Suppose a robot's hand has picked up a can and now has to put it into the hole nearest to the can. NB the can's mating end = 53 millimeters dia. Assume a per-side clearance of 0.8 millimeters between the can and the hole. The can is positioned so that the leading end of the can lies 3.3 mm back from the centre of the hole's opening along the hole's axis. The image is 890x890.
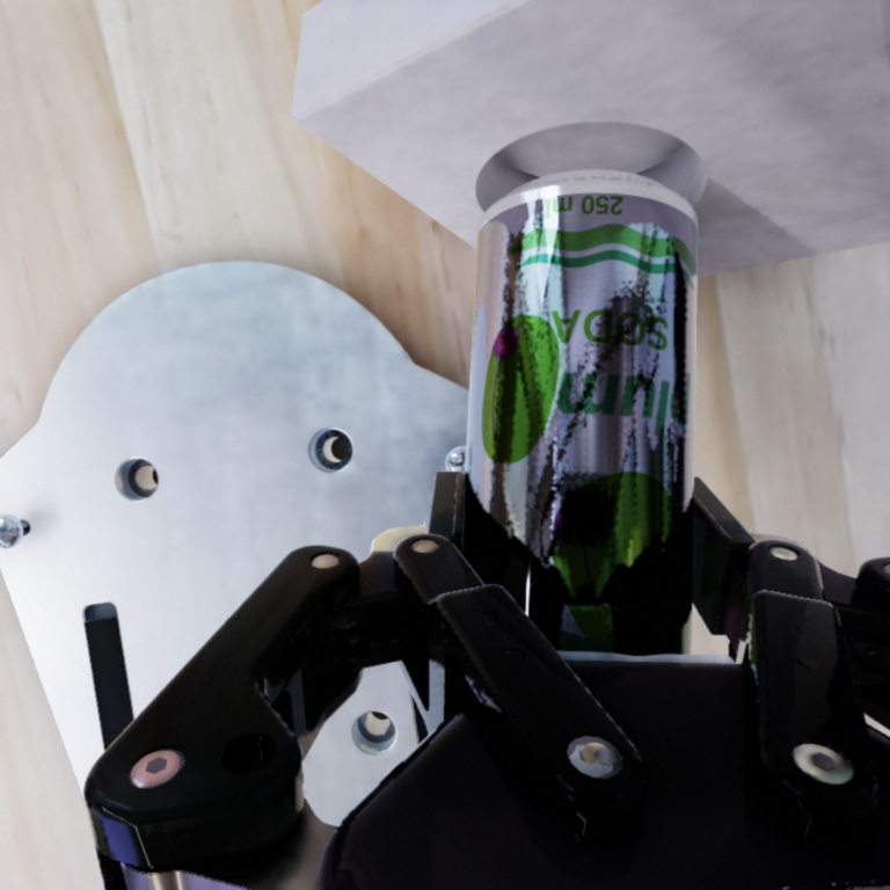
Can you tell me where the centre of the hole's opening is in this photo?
[586, 193]
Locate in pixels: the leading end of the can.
[584, 214]
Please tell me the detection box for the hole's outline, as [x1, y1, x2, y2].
[475, 121, 706, 245]
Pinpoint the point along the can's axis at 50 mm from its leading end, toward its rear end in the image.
[577, 412]
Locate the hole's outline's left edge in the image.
[476, 197]
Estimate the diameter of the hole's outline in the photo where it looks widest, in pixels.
232 px
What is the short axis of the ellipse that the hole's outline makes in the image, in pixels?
123 px
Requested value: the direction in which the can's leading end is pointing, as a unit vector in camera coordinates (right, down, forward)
[0.05, -0.99, 0.10]
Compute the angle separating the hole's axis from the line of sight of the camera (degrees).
60°
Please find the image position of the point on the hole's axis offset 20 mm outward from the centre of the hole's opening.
[583, 270]
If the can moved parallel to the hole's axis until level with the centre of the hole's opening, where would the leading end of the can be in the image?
[584, 201]
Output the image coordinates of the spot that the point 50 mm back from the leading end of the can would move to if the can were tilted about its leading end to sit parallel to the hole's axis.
[576, 409]
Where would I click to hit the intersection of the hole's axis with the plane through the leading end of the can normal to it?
[586, 206]
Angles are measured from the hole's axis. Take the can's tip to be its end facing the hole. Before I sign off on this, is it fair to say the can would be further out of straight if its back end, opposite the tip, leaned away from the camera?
Yes
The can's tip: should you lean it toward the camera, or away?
away
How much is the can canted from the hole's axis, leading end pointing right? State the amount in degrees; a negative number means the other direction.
0
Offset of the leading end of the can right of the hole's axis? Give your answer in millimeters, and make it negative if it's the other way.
0
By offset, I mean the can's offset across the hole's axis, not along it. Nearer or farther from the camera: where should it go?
nearer
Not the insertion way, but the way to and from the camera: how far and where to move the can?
4 mm closer to the camera
